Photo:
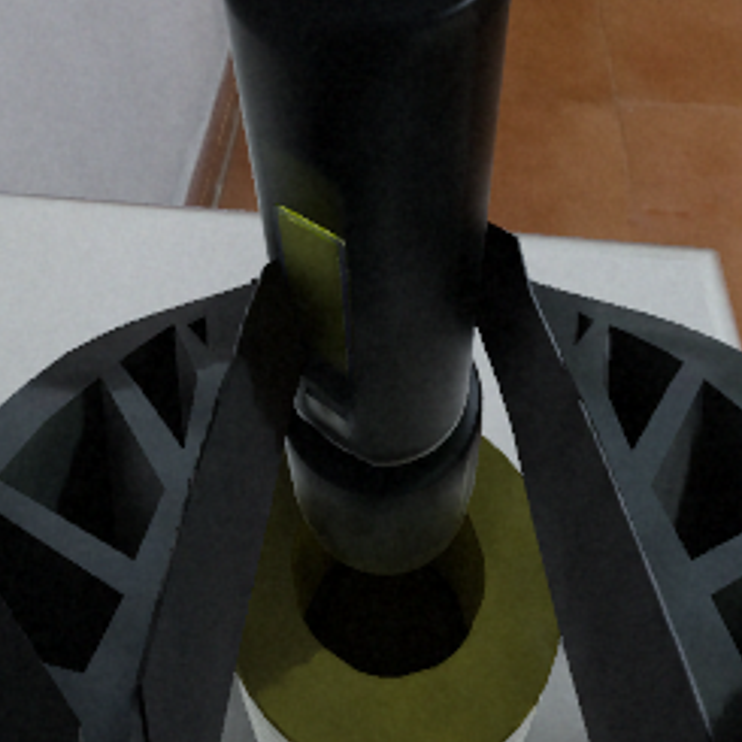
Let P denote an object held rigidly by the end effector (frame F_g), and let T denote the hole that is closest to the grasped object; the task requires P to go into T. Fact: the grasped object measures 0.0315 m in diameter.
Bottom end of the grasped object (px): (382, 479)
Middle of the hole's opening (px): (387, 562)
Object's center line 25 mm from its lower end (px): (380, 417)
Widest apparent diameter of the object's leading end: 181 px
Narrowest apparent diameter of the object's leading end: 170 px
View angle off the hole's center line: 19°
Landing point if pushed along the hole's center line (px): (382, 494)
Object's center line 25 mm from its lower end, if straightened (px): (382, 410)
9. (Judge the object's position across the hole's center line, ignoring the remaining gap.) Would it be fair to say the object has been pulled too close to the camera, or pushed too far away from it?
pushed
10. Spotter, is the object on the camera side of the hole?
No
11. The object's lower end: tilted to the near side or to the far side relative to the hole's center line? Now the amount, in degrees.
3° to the far side
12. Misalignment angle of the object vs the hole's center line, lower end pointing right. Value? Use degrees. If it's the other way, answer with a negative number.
1
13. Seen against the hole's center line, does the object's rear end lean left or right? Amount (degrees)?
1° left
